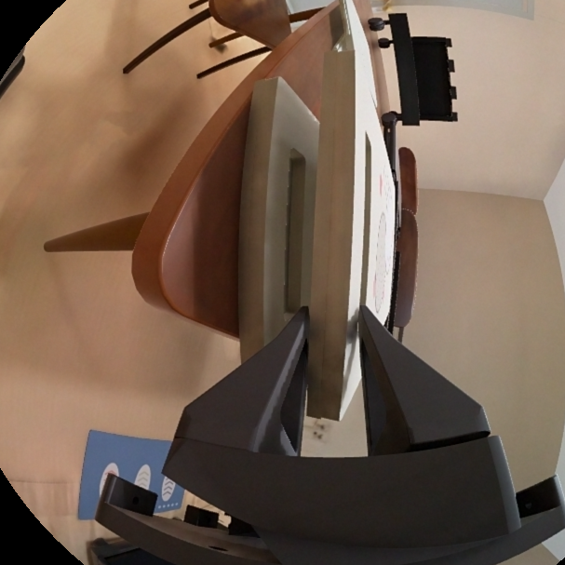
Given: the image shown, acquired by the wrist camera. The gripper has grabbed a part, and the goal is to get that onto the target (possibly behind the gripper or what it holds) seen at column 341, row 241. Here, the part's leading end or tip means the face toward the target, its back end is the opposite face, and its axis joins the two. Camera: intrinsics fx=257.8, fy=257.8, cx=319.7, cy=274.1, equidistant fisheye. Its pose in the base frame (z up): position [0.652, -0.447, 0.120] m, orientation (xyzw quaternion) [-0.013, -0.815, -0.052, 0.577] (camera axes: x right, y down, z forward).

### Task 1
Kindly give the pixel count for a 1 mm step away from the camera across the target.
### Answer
0.3
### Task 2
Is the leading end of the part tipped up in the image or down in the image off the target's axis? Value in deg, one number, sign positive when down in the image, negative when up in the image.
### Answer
0
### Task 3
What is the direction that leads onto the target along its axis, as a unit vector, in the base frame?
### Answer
[0.00, 0.00, -1.00]
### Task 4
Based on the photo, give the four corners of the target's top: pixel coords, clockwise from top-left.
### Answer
[279, 72], [366, 186], [362, 304], [266, 398]
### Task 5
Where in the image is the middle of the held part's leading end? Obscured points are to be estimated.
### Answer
[367, 242]
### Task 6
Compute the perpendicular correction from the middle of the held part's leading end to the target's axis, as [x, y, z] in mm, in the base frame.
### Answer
[-9.0, -0.5, 0.0]
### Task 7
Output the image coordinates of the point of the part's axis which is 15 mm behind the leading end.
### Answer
[384, 242]
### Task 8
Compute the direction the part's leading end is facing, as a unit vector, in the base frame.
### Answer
[0.00, 0.00, -1.00]
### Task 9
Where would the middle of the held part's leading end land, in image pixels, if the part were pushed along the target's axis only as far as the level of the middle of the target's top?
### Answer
[339, 241]
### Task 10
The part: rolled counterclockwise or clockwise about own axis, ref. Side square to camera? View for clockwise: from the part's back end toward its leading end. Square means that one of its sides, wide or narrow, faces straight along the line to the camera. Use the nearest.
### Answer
Clockwise
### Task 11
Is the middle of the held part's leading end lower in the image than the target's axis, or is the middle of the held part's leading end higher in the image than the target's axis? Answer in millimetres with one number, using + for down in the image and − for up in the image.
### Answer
0
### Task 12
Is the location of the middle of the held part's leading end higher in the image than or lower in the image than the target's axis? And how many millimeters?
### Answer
0 mm
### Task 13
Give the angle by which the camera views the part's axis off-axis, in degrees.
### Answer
81°
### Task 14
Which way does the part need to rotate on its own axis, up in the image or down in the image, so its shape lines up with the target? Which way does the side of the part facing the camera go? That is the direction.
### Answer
Down
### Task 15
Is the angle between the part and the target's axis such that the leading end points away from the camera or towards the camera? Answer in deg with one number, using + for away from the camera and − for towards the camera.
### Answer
0
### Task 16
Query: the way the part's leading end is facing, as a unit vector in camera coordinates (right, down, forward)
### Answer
[-0.94, -0.07, 0.33]
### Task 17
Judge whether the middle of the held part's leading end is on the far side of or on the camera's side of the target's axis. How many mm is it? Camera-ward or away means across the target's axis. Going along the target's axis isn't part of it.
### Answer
Hard to tell from this view: probably between 16 mm to the camera's side and 0 mm. I'd look again from closer, or from another side.
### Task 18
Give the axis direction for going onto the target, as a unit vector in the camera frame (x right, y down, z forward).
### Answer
[-0.94, -0.07, 0.33]
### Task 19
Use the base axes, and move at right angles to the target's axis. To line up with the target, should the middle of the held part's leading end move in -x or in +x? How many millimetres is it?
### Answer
Can't tell exactly from this view: somewhere between 22 mm -x and 6 mm -x. A closer look or another angle would help.
